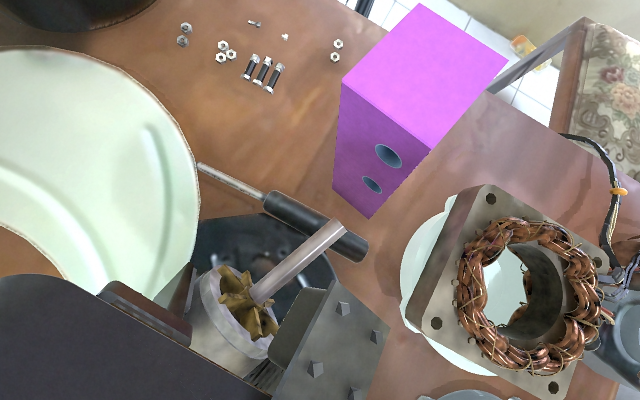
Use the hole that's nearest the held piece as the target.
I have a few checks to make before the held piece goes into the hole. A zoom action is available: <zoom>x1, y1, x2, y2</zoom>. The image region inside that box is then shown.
<zoom>290, 170, 420, 300</zoom>
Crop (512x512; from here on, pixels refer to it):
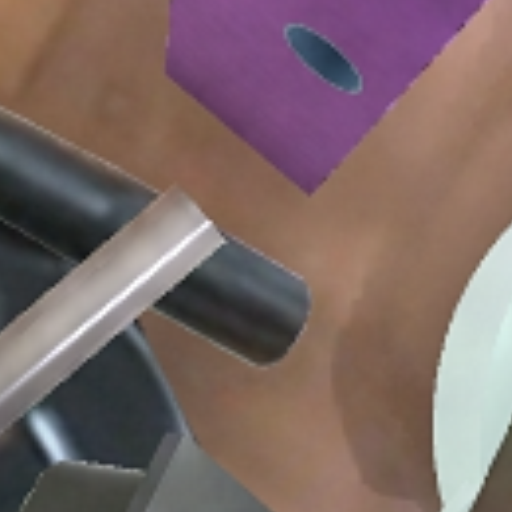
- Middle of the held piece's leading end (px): (201, 211)
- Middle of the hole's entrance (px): (322, 58)
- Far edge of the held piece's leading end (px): (201, 212)
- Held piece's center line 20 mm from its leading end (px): (83, 311)
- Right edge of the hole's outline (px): (358, 88)
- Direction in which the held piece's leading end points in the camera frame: [0.76, -0.65, 0.01]
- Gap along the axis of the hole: 2.5 cm
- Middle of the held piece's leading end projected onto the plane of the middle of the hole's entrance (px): (322, 75)
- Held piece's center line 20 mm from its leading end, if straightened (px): (97, 328)
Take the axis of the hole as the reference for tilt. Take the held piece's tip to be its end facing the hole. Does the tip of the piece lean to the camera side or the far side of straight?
It leans to the camera side, by 8°.
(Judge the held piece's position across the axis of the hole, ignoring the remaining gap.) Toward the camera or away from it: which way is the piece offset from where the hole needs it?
Away
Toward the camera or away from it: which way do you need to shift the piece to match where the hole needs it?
Toward
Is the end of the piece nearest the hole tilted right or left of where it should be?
right
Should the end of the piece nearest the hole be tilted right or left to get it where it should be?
left
